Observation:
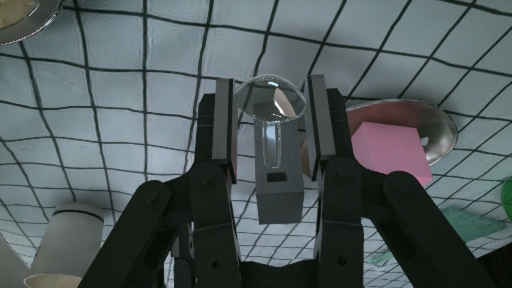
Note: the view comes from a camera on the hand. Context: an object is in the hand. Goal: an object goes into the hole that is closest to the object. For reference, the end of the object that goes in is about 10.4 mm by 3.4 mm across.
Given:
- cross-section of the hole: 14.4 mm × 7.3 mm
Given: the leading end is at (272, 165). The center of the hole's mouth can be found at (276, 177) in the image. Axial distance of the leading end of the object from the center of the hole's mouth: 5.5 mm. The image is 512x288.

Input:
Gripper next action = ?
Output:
Tilt the object's back end 15° away from the camera, pivoting on its leading end. Roll it 9° counterclockwise, as seen from its back end. Shift the object 2.7 mm right and 5.8 mm toward the camera. Then push it straight in.

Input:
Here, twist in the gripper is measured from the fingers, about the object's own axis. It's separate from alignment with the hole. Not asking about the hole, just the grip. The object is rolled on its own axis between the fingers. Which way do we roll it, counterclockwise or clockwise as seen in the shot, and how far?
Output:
Counterclockwise, 8°

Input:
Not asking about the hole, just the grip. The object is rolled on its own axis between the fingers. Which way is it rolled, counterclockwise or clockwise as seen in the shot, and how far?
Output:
Clockwise, 8°
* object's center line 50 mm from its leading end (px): (272, 141)
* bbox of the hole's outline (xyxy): [266, 172, 287, 182]
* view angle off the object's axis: 16°
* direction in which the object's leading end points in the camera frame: [0.04, 0.32, 0.95]
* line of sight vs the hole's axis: 29°
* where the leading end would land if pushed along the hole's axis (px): (272, 169)
